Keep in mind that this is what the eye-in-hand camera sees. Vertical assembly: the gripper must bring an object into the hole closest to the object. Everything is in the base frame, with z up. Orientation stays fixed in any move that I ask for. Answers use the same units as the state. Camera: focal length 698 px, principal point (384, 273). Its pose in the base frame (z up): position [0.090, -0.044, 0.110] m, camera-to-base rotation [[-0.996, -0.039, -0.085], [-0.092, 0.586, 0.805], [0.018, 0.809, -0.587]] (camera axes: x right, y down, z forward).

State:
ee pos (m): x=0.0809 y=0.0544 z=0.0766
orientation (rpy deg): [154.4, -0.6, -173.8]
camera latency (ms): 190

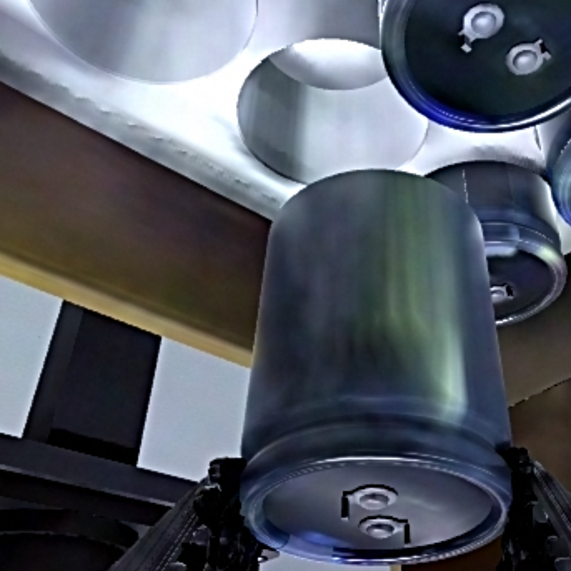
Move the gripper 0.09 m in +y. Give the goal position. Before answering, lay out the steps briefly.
Now at x=0.0809 y=0.0544 z=0.0766
Move by x=0.0000 y=0.0900 z=0.0000
x: 0.0809 + 0.0000 = 0.0809
y: 0.0544 + 0.0900 = 0.1444
z: 0.0766 + 0.0000 = 0.0766
Answer: x=0.0809 y=0.1444 z=0.0766

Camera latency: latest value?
190 ms
